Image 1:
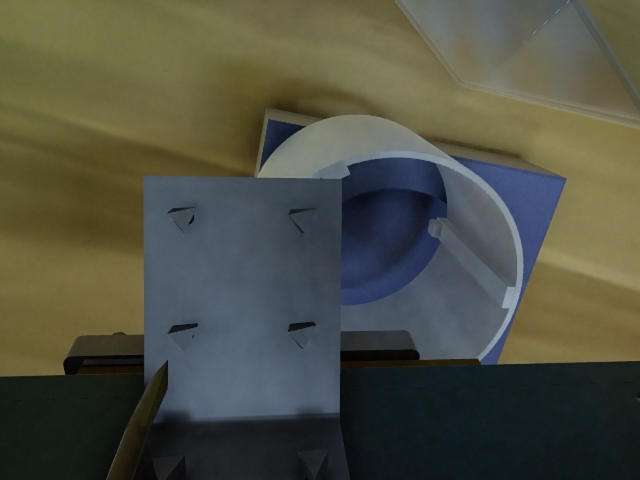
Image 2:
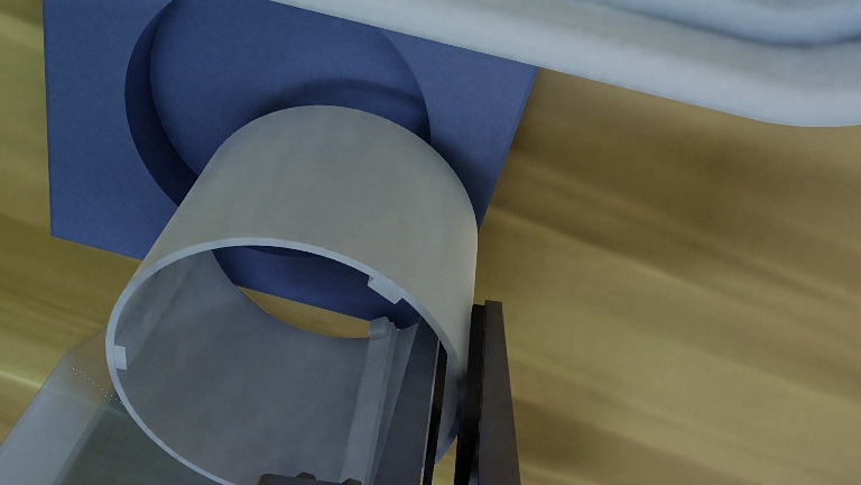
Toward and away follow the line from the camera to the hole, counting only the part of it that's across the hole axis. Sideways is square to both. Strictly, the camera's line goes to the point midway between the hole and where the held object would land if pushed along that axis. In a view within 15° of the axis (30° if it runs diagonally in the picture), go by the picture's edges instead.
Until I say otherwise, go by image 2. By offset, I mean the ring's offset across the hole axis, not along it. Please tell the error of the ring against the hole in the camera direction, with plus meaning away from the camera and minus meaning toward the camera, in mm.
+22 mm
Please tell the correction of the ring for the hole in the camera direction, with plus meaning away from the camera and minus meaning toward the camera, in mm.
-22 mm
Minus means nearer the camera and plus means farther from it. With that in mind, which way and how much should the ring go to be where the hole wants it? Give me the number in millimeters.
-22 mm
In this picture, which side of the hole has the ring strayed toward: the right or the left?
It has strayed toward the right.
